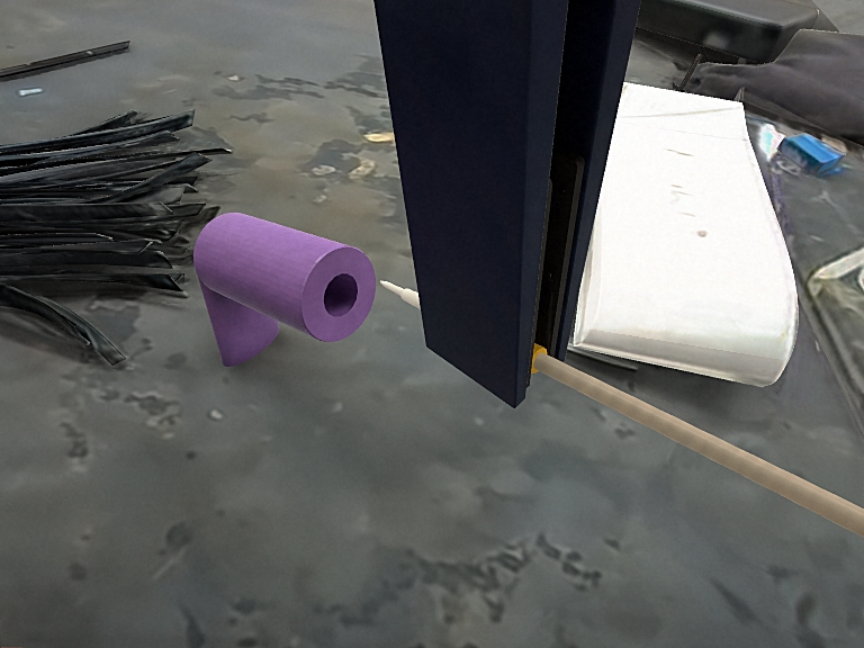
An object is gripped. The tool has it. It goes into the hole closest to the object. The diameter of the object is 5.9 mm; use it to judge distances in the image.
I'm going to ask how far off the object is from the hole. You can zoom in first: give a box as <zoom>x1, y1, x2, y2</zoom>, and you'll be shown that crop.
<zoom>270, 190, 420, 340</zoom>
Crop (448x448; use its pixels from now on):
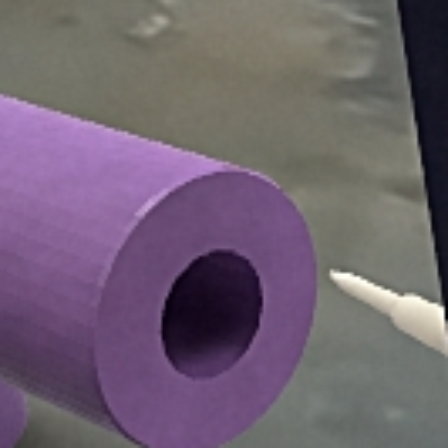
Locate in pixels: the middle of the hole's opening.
(213, 315)
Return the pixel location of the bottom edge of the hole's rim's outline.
(190, 379)
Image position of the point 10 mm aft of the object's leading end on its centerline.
(406, 311)
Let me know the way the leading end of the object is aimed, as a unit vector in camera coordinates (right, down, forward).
[-0.70, -0.37, 0.62]
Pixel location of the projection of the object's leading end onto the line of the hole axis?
(260, 333)
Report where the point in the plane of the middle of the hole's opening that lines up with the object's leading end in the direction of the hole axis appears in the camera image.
(284, 258)
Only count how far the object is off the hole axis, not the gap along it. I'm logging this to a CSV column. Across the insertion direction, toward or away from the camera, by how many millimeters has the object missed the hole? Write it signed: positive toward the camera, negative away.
-6
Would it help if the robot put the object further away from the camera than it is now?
No
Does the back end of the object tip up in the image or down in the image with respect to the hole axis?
Down
